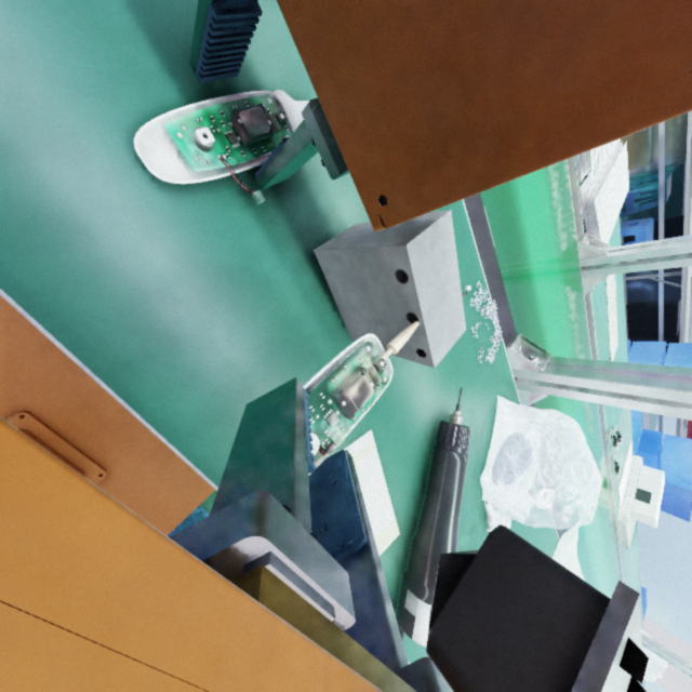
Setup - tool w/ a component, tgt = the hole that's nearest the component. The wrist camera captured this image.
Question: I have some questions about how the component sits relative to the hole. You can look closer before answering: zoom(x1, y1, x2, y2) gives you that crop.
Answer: zoom(350, 270, 460, 380)
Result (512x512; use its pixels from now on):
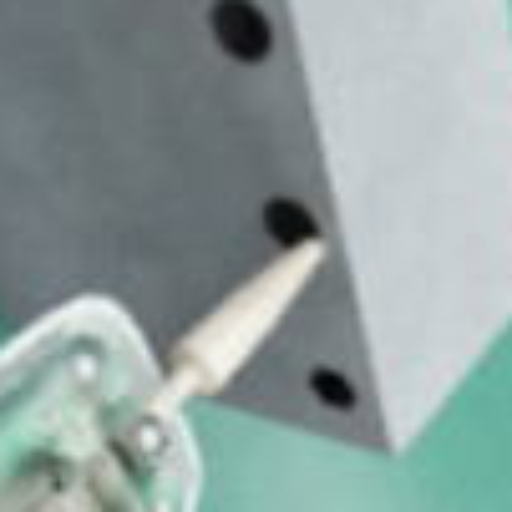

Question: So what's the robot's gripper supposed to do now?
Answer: Move the component 3.7 mm to the left and 1.6 mm away from the viewer. Then guide it straight in.
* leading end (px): [312, 247]
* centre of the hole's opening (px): [291, 226]
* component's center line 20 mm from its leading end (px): [216, 347]
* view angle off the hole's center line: 51°
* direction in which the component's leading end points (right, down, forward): [0.66, -0.61, 0.44]
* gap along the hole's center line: 1.5 mm
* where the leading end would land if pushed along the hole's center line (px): [319, 240]
